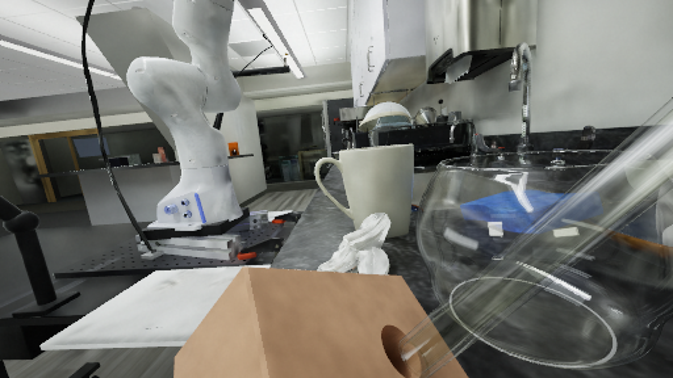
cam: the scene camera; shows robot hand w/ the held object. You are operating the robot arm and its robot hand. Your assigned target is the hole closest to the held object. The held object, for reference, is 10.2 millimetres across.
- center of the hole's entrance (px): (401, 350)
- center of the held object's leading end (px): (413, 358)
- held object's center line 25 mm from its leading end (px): (483, 300)
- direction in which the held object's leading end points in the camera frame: [-0.55, 0.77, 0.33]
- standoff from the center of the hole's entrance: 1 mm
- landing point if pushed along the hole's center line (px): (411, 359)

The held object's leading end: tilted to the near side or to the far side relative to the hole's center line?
far side

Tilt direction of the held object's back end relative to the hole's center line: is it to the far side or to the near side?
near side

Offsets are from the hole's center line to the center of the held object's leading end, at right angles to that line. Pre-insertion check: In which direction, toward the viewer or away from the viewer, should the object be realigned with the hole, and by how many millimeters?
Toward the viewer, 2 mm

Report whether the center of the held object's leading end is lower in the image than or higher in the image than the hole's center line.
lower

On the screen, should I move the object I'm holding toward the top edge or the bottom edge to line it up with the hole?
top

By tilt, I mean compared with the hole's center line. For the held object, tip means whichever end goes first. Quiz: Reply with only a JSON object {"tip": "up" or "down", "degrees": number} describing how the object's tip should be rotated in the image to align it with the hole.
{"tip": "up", "degrees": 2.9}

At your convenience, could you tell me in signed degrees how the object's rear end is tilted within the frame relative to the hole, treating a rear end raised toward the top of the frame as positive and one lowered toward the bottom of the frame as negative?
+2.9°
